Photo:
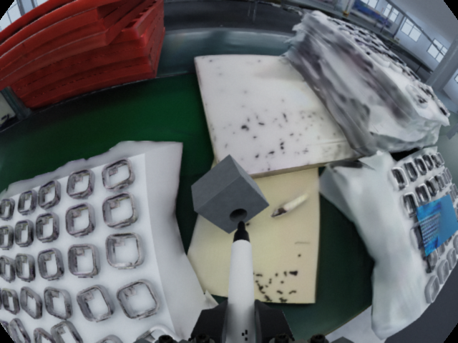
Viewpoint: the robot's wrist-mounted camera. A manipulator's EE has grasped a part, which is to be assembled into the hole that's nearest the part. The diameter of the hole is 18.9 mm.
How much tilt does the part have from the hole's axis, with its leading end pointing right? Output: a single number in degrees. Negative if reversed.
13
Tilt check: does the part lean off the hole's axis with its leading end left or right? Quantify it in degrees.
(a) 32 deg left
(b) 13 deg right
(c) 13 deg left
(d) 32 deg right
b
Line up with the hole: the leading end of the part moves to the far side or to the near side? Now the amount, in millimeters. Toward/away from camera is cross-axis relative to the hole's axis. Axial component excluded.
1.9 mm to the far side
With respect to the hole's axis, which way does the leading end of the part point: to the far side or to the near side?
far side
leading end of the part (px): x=241, y=221
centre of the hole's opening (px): x=238, y=215
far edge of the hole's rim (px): x=240, y=221
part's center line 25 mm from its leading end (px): x=241, y=239
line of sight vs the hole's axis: 48 deg
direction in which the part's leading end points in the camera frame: [0.05, -0.43, 0.90]
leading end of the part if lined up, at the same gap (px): x=241, y=223
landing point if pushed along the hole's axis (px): x=238, y=214
